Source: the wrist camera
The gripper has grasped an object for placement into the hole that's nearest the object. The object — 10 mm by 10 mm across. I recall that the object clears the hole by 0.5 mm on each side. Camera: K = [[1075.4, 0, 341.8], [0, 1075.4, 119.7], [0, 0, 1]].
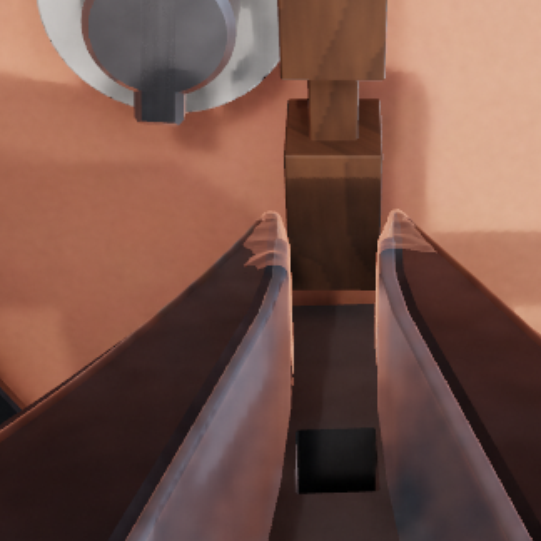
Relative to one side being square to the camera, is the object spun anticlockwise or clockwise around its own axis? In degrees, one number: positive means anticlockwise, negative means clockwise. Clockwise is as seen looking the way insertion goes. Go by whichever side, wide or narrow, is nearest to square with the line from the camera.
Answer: -1

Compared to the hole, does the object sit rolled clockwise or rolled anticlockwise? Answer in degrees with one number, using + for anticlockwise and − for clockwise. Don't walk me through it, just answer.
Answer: -2

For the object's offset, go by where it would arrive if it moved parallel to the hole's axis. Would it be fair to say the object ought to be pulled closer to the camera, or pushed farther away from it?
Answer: pushed

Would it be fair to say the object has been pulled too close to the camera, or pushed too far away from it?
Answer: pulled

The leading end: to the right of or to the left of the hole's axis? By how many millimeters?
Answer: right, 0.2 mm

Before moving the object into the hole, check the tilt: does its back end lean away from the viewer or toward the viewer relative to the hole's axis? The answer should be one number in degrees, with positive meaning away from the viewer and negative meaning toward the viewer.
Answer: -7
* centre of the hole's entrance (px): (336, 459)
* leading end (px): (334, 260)
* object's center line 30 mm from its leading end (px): (333, 41)
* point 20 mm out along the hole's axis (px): (334, 345)
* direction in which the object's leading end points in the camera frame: [0.00, 0.79, 0.61]
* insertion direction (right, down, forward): [0.01, 0.87, 0.50]
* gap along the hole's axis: 34.3 mm
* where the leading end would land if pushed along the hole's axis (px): (338, 469)
